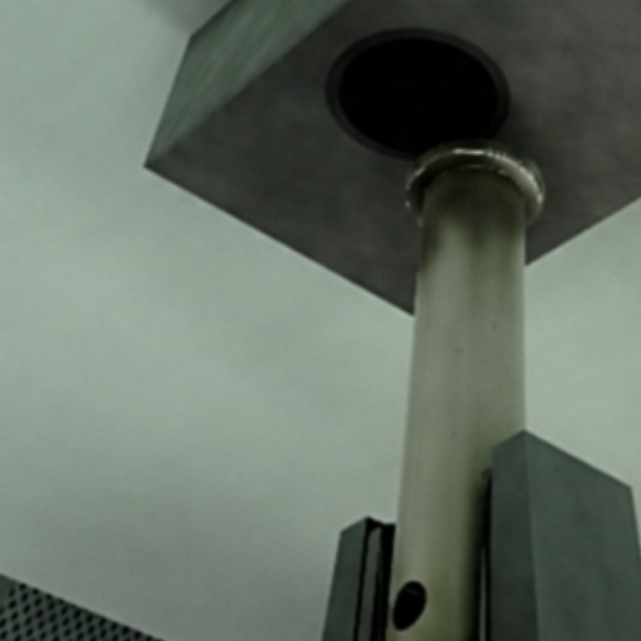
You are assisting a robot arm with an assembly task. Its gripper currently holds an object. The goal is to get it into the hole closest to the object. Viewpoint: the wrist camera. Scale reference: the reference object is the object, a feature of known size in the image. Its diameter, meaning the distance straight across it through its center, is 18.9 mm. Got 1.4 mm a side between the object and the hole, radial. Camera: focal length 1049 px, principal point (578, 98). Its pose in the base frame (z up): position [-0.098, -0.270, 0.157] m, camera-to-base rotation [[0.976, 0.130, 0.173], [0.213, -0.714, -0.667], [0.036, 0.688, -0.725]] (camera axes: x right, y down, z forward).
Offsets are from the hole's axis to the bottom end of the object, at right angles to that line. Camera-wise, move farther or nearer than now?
Nearer
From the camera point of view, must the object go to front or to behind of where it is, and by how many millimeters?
To front, 8 mm
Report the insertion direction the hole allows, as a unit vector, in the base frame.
[0.00, 0.00, -1.00]
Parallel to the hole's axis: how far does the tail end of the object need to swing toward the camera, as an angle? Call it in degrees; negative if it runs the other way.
-2.8
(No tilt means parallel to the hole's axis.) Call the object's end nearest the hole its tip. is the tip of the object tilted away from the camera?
yes
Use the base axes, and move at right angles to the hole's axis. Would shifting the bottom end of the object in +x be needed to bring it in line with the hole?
No
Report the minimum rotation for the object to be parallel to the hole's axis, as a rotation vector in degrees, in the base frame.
[3, 0, 0]
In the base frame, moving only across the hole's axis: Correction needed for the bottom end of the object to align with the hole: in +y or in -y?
+y
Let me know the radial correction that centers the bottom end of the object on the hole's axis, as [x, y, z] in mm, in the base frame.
[-9.1, 7.2, 0.0]
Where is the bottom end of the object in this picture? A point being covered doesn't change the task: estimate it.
(475, 185)
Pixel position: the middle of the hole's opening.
(418, 98)
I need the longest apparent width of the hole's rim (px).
159 px
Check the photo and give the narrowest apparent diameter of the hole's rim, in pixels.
113 px
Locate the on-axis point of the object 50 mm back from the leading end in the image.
(462, 538)
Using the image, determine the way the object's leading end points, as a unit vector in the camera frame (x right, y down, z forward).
[-0.05, -0.65, 0.76]
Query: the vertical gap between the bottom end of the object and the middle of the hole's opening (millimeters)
8 mm
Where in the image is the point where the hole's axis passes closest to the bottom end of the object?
(413, 142)
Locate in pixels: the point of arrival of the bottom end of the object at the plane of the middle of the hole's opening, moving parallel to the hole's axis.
(477, 142)
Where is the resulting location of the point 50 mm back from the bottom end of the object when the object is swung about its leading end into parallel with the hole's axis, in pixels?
(458, 549)
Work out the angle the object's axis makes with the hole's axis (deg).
2.9°
